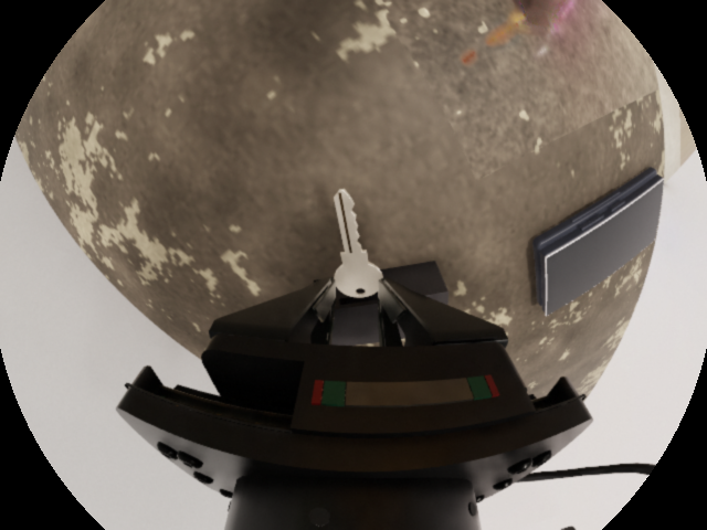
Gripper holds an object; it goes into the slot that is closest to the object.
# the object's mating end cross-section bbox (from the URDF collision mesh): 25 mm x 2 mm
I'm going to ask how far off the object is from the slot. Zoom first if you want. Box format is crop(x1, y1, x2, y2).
crop(230, 180, 460, 410)
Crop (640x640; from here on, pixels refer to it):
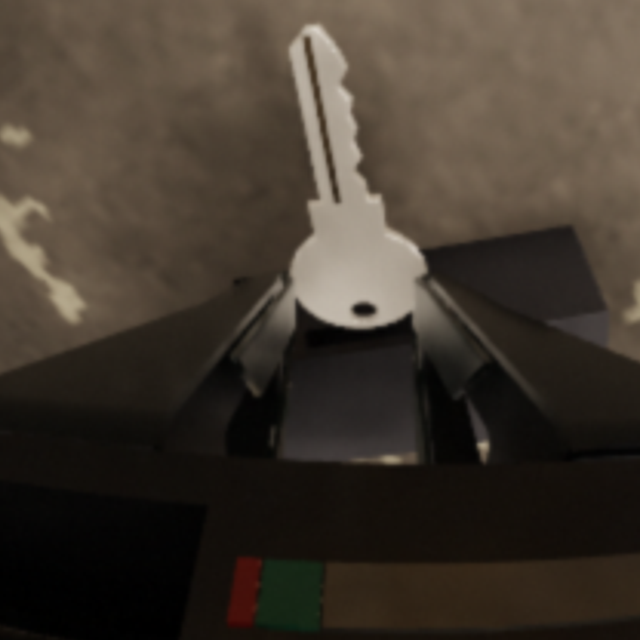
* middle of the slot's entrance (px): [370, 330]
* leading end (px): [367, 325]
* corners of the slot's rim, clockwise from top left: [304, 330], [436, 310], [438, 329], [303, 349]
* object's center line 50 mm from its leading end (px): [323, 95]
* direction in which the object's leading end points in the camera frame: [0.15, 0.77, 0.62]
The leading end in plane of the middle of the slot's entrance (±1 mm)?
no
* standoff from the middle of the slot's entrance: 8 mm
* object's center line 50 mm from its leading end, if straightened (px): [307, 91]
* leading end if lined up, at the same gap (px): [362, 301]
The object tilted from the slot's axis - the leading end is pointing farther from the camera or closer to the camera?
farther
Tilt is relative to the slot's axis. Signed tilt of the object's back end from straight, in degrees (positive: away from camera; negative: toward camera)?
-3°
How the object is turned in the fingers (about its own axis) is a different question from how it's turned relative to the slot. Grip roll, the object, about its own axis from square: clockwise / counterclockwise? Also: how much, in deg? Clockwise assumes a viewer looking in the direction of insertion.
clockwise, 1°
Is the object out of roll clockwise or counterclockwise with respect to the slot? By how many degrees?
clockwise, 3°
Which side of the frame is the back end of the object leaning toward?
Right
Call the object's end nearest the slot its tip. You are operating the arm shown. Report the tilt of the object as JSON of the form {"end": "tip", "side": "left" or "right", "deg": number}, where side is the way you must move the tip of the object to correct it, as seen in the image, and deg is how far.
{"end": "tip", "side": "right", "deg": 2}
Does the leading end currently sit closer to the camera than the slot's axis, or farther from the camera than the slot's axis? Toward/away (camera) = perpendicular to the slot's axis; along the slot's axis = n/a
closer
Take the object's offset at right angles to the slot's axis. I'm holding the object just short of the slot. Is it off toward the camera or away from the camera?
It's off toward the camera.
